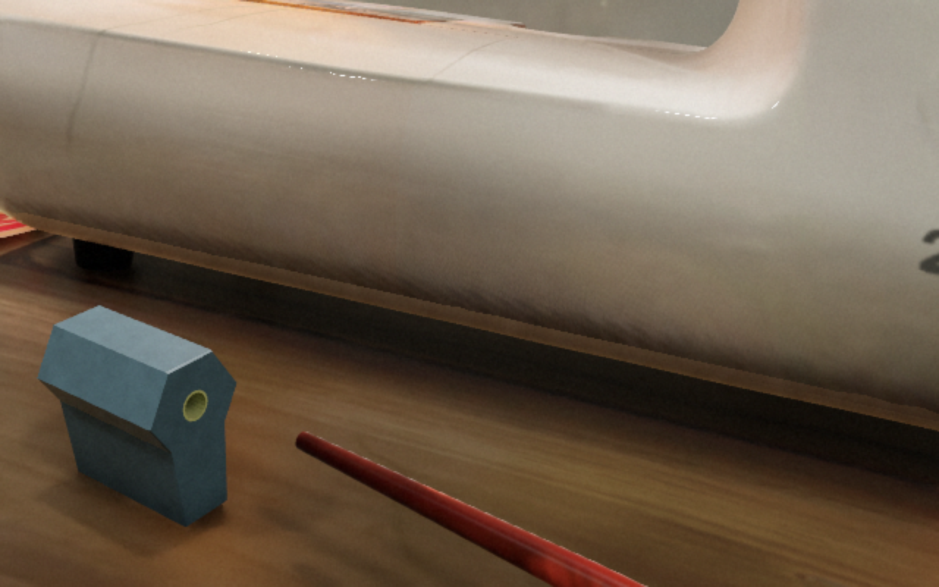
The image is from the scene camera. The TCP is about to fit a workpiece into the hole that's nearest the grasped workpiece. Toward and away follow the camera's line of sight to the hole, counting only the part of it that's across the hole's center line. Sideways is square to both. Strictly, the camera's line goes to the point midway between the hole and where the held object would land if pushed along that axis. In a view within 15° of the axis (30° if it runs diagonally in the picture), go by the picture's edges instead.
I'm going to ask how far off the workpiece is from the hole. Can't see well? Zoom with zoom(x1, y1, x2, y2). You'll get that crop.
zoom(160, 240, 450, 530)
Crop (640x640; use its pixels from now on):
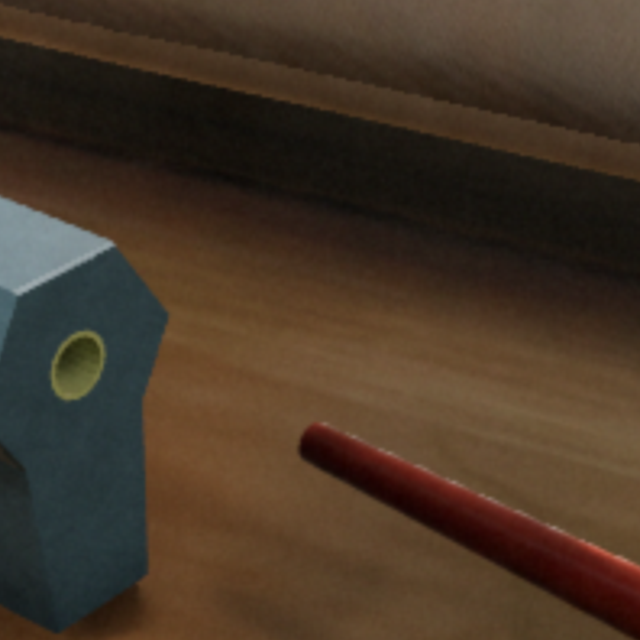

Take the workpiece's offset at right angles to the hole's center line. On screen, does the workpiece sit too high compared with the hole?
Yes

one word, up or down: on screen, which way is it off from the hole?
up

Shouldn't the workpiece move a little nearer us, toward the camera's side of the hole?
Yes

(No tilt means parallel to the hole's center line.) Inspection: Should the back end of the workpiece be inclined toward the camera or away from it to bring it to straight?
The back end should be inclined 3° away from the camera.

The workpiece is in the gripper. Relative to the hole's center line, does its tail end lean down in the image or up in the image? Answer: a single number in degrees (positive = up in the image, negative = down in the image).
-3

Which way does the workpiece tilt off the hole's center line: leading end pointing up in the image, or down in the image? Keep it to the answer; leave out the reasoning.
Up

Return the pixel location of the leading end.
(306, 438)

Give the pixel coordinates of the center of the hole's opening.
(78, 365)

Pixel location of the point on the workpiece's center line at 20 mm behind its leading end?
(481, 527)

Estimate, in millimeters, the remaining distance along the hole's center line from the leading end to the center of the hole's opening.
20.3 mm

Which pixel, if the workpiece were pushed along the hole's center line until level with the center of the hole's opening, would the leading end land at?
(135, 364)
